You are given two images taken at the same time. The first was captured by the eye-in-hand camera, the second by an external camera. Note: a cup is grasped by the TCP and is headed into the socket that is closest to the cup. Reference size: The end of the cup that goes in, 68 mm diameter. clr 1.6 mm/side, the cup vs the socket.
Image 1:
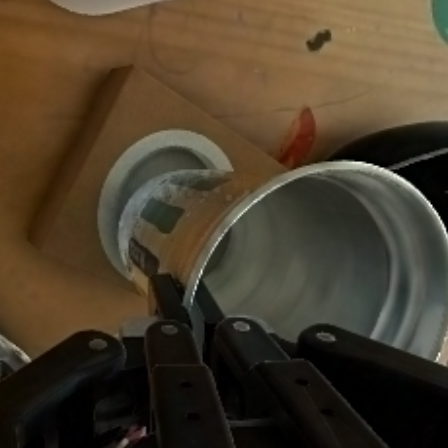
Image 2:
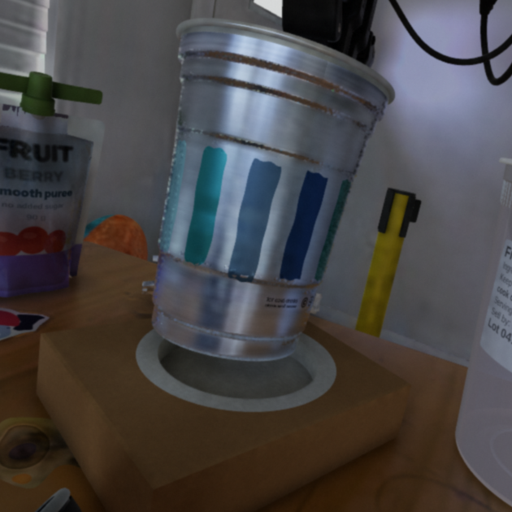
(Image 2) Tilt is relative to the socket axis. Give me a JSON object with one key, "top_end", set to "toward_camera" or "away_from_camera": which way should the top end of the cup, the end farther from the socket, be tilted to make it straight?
{"top_end": "toward_camera"}
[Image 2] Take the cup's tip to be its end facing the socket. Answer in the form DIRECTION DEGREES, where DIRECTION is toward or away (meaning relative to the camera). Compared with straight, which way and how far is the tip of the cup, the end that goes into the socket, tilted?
toward 8
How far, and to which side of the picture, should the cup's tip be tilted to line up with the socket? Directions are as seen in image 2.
4° to the right
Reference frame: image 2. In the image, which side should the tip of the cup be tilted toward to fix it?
Right
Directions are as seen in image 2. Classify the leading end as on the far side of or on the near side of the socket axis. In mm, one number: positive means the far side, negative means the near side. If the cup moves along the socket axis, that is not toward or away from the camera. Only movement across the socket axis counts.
5
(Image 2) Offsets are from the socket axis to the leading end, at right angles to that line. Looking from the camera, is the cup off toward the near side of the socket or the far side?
Far side
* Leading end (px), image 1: (176, 231)
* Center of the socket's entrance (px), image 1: (172, 211)
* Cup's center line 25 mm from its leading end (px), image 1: (195, 242)
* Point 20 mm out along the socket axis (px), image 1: (192, 218)
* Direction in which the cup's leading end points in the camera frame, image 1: [-0.23, -0.19, 0.96]
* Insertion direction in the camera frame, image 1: [-0.37, -0.18, 0.91]
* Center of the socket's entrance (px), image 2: (241, 354)
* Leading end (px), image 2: (226, 334)
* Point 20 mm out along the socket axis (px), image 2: (248, 314)
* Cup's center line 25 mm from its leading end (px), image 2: (238, 281)
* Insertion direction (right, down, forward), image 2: [-0.21, 0.95, 0.22]
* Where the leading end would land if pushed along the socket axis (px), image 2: (224, 347)
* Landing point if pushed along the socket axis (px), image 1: (169, 229)
